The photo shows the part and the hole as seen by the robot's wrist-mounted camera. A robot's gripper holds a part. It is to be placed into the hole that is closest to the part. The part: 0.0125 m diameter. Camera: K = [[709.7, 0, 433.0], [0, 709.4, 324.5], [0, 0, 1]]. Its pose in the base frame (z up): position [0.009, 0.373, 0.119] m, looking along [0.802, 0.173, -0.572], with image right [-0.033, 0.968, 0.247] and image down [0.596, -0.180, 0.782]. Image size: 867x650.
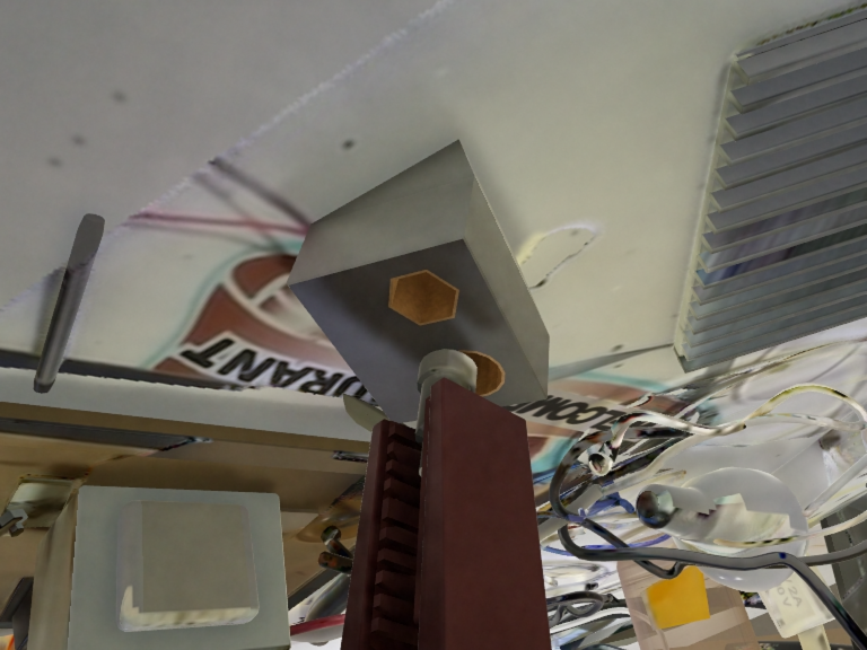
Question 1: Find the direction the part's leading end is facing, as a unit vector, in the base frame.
[0.14, 0.35, -0.93]
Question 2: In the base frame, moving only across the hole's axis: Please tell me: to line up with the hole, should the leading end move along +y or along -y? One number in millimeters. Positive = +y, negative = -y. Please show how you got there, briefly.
Move right ≈ 4.8 mm, along [0.02, 0.92, 0.39]
Move farther from the camera ≈ 5.5 mm, along [0.99, -0.07, 0.11]
y: 4.8 × 0.92 + 5.5 × -0.07 = 4.0 mm
Final answer: 4.0
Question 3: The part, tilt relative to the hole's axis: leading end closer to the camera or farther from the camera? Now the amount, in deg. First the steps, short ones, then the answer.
If it were straight, the part would be seen about 49° from end-on
It's seen about 49° from end-on
Its rear end leans 49 - 49 = 0°
Final answer: 0°
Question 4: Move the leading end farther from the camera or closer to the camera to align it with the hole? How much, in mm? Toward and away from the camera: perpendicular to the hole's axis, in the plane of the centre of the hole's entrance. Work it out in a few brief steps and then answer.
Leading end at (448, 365), hole at (469, 374)
Gap along the axis ≈ 2.9 mm
Pushed straight in, it lands at (450, 355)
Its miss has a component of 15.8 px closer to the camera
Scale that way ≈ 2.9 px/mm
Offset = 15.8 / 2.9 = 5.4 mm
Final answer: 5.4 mm farther
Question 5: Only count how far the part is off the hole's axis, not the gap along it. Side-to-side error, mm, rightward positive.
-4.8 mm
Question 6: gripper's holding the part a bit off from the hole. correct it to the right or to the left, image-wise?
to the right
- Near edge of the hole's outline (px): (472, 352)
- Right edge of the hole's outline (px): (502, 379)
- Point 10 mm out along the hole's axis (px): (464, 409)
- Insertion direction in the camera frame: [0.14, -0.71, 0.69]
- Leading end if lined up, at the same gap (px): (467, 384)
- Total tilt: 2°
